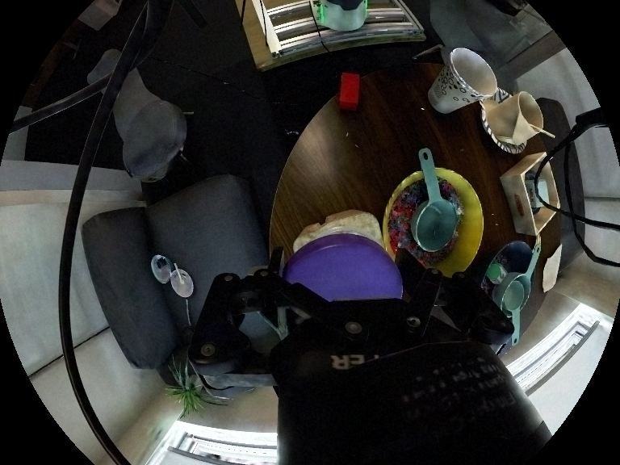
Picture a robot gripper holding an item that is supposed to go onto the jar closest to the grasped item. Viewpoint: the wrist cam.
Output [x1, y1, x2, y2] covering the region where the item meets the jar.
[250, 200, 430, 380]
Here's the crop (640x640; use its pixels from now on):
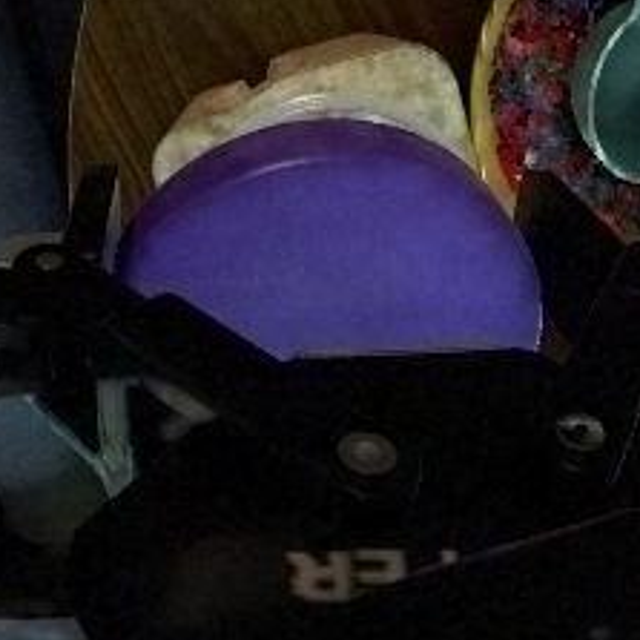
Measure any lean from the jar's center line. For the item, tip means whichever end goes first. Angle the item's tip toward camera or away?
away
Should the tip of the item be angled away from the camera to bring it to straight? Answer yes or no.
yes
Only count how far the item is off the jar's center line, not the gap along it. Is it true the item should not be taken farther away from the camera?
No
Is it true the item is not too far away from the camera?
Yes
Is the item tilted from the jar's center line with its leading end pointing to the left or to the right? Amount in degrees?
left, 1 degree
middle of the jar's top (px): [342, 263]
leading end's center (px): [317, 322]
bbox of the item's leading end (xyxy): [101, 118, 520, 471]
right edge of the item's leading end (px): [524, 262]
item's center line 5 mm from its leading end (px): [321, 336]
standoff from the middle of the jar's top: 42 mm
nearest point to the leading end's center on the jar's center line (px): [361, 322]
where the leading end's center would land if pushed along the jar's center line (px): [307, 263]
